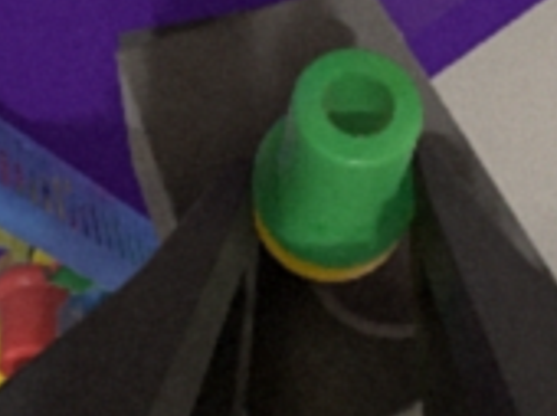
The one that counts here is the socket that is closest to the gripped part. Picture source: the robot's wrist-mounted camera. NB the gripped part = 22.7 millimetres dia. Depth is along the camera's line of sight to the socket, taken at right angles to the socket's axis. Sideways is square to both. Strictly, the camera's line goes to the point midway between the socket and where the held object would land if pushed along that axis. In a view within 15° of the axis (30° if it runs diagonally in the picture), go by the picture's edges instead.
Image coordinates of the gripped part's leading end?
[329, 202]
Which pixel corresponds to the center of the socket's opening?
[386, 243]
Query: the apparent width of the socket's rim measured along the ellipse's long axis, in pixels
162 px
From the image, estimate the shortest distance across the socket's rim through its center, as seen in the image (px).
146 px
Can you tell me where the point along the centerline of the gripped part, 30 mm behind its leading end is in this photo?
[356, 108]
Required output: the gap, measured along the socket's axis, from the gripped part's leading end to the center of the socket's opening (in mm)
6.7 mm
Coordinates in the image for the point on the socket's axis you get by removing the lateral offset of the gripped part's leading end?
[394, 225]
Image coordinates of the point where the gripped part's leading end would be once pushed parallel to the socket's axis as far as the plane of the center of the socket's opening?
[324, 220]
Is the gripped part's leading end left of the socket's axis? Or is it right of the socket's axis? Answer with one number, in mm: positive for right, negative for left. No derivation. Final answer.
-10.0
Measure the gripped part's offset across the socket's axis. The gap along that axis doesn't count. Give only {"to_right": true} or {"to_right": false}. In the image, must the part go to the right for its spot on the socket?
{"to_right": true}
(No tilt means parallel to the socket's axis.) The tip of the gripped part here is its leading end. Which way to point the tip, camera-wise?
Toward the camera.
